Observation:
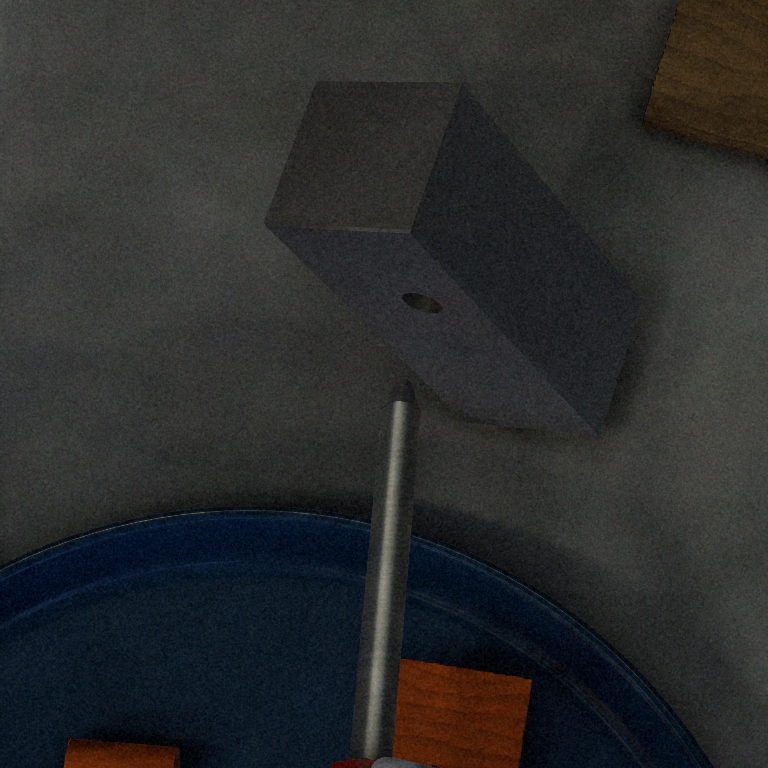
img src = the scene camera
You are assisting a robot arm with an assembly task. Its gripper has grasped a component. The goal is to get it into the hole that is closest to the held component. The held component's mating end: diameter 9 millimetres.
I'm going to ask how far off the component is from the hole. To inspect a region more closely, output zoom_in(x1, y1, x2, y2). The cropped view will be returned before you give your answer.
zoom_in(260, 260, 500, 500)
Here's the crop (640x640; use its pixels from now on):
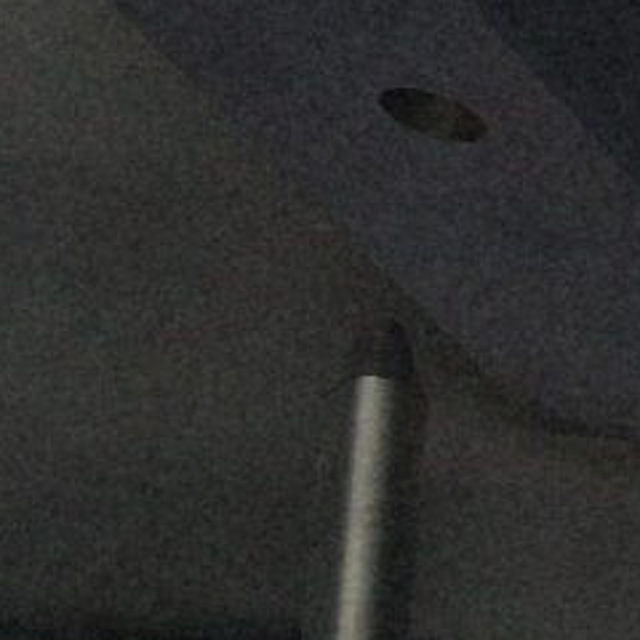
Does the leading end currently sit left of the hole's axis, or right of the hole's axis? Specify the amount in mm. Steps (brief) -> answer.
Leading end at (383, 326), hole at (433, 115)
Gap along the axis ≈ 20.3 mm
Pushed straight in, it lands at (455, 118)
Its miss has a component of 21.7 px right
Scale that way ≈ 11.53 px/mm
Offset = 21.7 / 11.53 = 1.9 mm
So: right, 1.9 mm
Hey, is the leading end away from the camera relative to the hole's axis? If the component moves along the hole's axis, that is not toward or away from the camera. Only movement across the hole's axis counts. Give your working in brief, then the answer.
Leading end at (383, 326), hole at (433, 115)
Gap along the axis ≈ 20.3 mm
Pushed straight in, it lands at (455, 118)
Its miss has a component of 4.4 px toward the camera
Scale that way ≈ 4.27 px/mm
Offset = 4.4 / 4.27 = 1.0 mm
So: no
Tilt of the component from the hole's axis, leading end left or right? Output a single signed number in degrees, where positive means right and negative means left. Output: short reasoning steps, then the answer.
Leading end at (383, 326)
20 mm back along its center line: (365, 528)
If it were straight, that would be at (311, 536)
The difference has a component of 48.6 px right
At about 11.86 px/mm, that's 48.6 / 11.86 = 4.1 mm
Its rear end leans asin(4.1 / 20) = 12° that way, so its leading end points left
So: -12
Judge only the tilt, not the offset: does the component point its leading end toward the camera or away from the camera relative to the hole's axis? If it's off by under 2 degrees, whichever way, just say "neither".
away
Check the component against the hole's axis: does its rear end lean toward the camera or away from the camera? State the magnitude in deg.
toward, 12 degrees
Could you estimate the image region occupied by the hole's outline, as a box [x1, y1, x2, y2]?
[379, 87, 486, 141]
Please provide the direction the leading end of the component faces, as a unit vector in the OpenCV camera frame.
[0.08, -0.85, 0.52]
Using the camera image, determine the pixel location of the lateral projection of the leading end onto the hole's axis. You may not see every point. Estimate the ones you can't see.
(361, 323)
